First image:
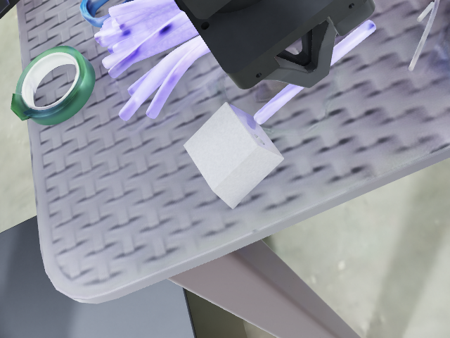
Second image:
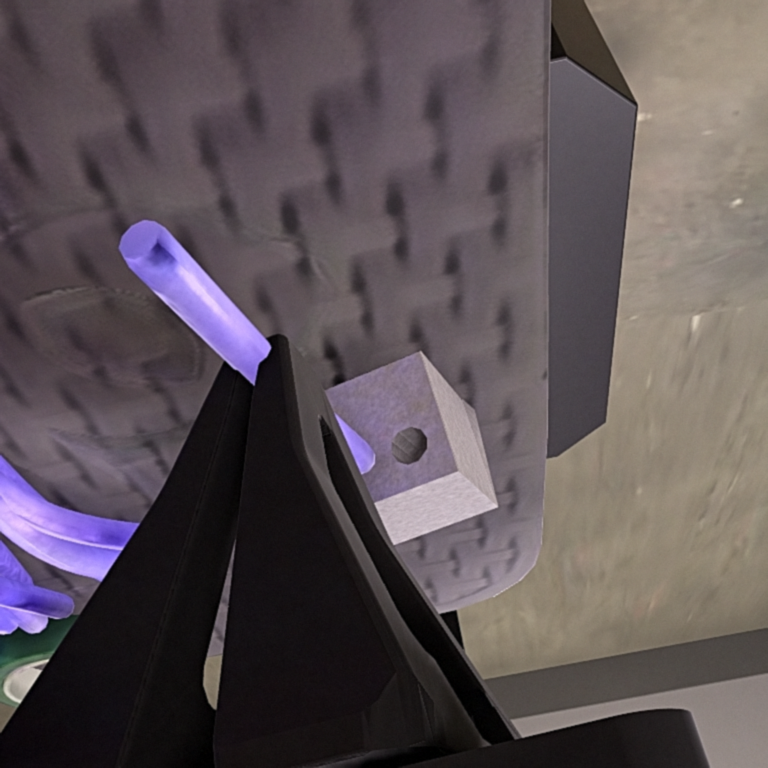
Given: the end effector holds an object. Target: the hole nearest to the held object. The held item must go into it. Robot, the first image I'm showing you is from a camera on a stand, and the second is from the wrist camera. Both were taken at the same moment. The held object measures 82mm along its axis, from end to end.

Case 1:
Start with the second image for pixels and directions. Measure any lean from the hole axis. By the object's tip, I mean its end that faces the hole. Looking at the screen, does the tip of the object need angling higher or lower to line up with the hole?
Higher
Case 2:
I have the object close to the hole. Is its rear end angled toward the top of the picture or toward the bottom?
Top
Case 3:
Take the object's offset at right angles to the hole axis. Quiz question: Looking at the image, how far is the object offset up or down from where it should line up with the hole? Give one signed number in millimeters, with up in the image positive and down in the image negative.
-4.0 mm
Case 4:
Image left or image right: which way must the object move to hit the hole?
Image right
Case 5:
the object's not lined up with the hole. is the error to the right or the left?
to the left
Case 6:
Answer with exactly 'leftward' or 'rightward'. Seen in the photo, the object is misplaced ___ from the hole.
leftward
